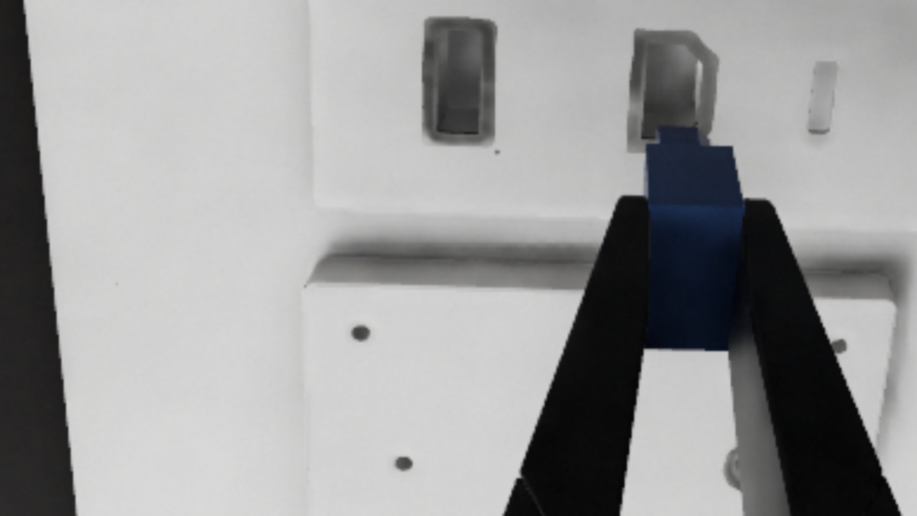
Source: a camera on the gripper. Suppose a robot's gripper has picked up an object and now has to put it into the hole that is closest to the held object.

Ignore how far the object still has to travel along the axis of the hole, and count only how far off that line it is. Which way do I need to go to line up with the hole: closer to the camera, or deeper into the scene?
Closer to the camera.
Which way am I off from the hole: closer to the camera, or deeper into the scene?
Deeper into the scene.
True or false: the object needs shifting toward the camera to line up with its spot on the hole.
True
